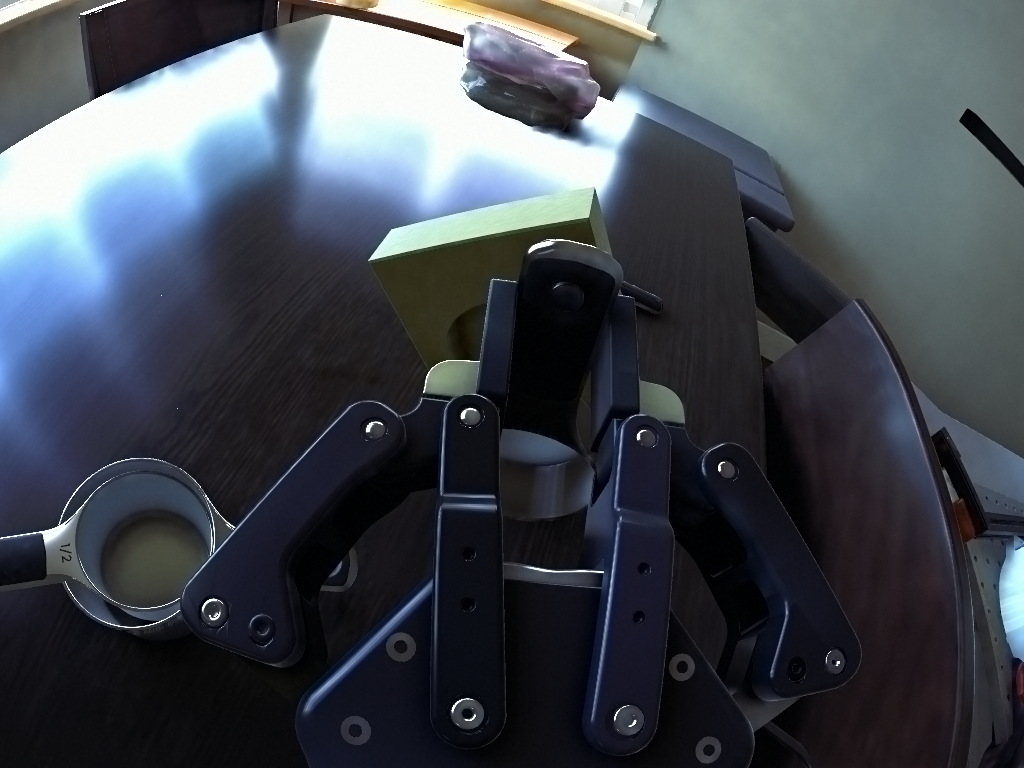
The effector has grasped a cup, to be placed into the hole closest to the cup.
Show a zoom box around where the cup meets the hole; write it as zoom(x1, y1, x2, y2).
zoom(280, 190, 660, 570)
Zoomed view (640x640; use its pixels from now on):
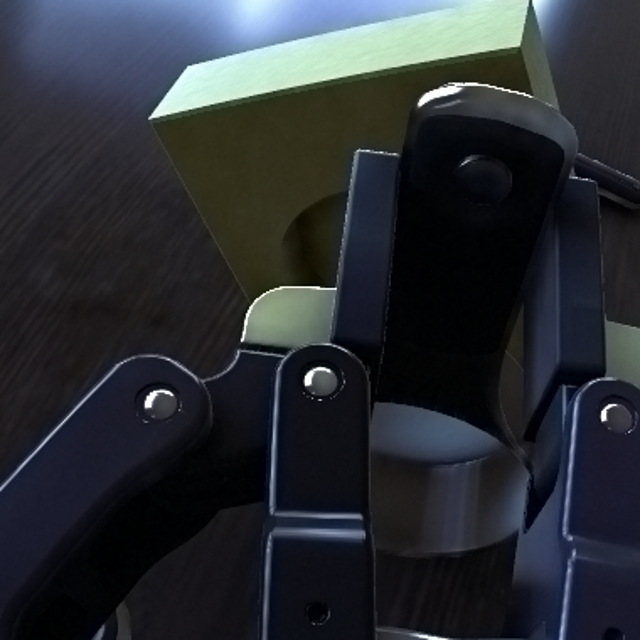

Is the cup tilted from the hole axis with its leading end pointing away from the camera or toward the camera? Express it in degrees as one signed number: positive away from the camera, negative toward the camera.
0
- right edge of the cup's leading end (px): (529, 418)
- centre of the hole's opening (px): (393, 283)
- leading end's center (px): (415, 392)

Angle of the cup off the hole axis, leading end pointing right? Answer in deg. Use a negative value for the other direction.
-2

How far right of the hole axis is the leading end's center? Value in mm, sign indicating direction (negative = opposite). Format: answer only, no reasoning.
12.6

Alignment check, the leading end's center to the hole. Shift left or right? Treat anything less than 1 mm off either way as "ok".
left
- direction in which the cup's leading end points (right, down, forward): [0.17, -0.73, 0.67]
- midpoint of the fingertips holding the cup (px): (466, 207)
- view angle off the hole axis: 45°
